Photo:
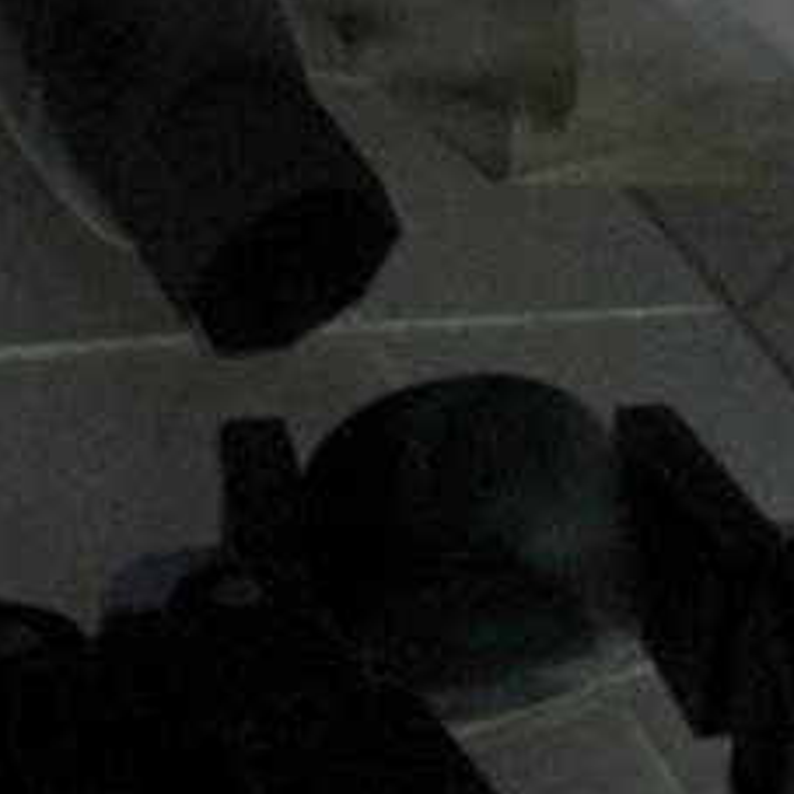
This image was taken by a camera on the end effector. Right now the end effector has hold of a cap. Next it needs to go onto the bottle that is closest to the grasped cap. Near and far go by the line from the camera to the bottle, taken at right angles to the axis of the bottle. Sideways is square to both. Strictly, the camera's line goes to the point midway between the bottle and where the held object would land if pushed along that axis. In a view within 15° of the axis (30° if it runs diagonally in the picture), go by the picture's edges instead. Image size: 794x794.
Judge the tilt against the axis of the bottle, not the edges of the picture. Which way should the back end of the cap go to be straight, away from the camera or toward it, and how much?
Away from the camera, 14 degrees.

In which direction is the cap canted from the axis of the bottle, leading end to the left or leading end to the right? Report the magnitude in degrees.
right, 20°

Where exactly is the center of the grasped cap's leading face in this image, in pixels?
(454, 467)

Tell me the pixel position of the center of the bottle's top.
(295, 272)

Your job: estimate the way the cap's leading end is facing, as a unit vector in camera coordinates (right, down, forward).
[-0.05, -0.81, 0.58]

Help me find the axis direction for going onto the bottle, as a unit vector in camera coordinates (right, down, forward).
[-0.45, -0.76, 0.47]

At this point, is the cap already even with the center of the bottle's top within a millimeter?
no

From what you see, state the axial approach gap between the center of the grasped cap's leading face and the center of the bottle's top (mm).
33 mm

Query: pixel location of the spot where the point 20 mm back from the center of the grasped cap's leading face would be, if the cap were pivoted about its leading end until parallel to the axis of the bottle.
(551, 609)

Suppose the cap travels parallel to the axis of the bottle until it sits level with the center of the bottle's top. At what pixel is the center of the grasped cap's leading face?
(311, 264)

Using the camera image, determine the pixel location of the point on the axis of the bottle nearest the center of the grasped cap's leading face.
(436, 476)
